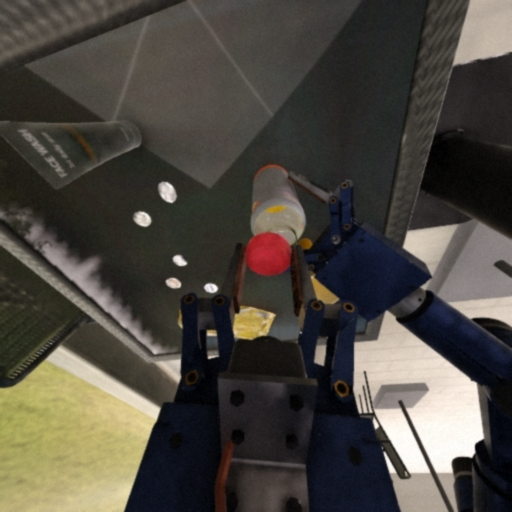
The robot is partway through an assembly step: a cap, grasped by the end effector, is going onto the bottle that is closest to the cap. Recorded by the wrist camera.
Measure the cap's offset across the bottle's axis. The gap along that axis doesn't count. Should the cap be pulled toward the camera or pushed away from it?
pushed

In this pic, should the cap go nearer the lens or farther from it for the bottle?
Farther

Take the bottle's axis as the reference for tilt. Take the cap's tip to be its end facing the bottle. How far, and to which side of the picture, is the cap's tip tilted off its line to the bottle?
4° to the right

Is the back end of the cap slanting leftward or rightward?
It slants leftward.
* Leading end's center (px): [268, 247]
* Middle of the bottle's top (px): [281, 244]
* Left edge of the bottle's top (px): [265, 246]
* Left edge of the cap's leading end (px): [248, 248]
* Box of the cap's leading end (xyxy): [247, 231, 289, 261]
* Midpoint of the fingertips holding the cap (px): [268, 254]
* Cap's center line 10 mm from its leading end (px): [268, 255]
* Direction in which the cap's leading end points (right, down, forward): [0.06, -0.73, 0.68]
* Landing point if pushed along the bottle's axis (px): [268, 241]
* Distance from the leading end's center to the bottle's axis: 13 mm
